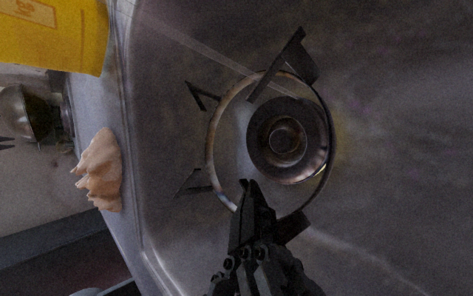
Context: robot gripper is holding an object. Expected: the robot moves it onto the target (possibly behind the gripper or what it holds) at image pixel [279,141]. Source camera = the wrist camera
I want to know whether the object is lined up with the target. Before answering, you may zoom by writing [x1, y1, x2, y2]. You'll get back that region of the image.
[180, 30, 400, 250]
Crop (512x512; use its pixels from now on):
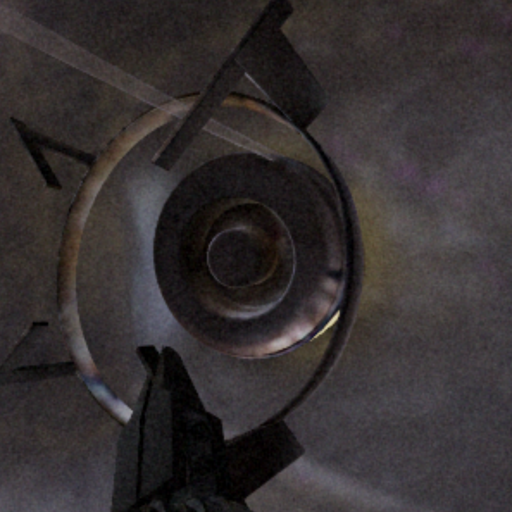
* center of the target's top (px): [230, 258]
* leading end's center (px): [176, 268]
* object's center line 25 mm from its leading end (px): [147, 264]
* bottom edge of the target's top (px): [246, 338]
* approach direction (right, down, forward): [0.67, -0.13, 0.73]
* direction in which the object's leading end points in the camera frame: [0.68, 0.09, 0.73]
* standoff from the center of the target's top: 64.1 mm
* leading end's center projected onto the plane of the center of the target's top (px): [230, 258]
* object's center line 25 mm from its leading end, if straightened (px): [148, 274]
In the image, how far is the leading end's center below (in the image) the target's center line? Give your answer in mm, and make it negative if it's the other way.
-0.6
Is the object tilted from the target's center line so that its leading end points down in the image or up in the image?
down
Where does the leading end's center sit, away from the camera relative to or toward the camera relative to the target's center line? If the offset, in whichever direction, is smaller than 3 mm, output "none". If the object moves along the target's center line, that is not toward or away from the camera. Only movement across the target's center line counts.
none
